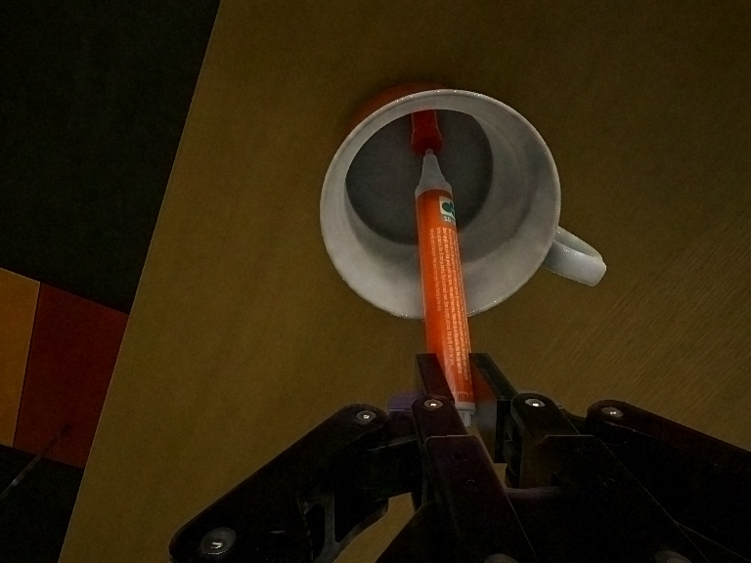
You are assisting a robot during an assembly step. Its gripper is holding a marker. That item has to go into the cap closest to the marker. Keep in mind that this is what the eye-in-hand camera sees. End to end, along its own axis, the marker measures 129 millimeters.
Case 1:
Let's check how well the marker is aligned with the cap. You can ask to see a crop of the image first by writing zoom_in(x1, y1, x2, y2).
zoom_in(380, 110, 480, 210)
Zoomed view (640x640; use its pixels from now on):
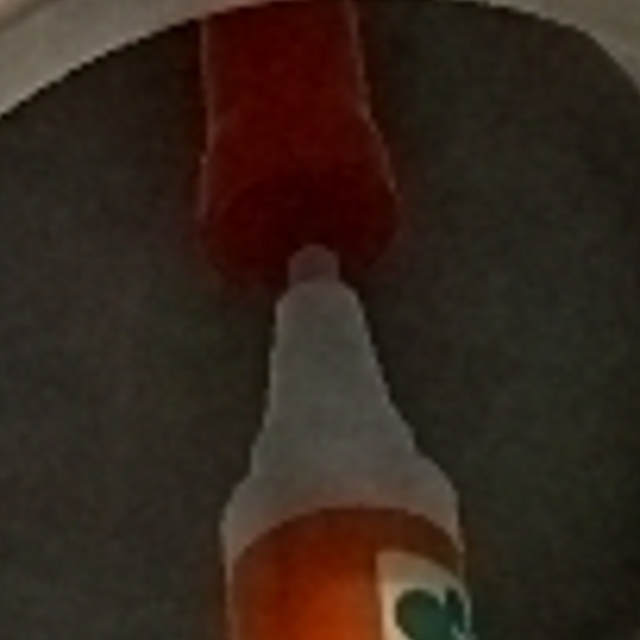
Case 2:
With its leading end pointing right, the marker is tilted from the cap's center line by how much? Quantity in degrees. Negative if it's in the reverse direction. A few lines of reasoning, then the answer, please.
Leading end at (312, 256)
30 mm back along its center line: (344, 575)
If it were straight, that would be at (348, 591)
The difference has a component of 2.4 px left
At about 14.29 px/mm, that's 2.4 / 14.29 = 0.2 mm
Its tail end leans asin(0.2 / 30) = 0° that way
Answer: 0
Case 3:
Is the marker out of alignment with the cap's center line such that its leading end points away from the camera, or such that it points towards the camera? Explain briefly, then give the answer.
Leading end at (312, 256)
30 mm back along its center line: (344, 575)
If it were straight, that would be at (348, 591)
The difference has a component of 15.0 px towards the camera
At about 7.92 px/mm, that's 15.0 / 7.92 = 1.9 mm
Its tail end leans asin(1.9 / 30) = 4° that way, so its leading end points away from the camera
Answer: away
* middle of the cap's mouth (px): (299, 228)
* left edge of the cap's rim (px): (216, 240)
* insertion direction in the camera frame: [-0.04, -0.91, 0.41]
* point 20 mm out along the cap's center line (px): (322, 442)
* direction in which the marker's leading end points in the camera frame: [-0.02, -0.89, 0.46]
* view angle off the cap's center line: 50°
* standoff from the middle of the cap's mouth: 4.4 mm
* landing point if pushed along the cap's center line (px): (307, 210)
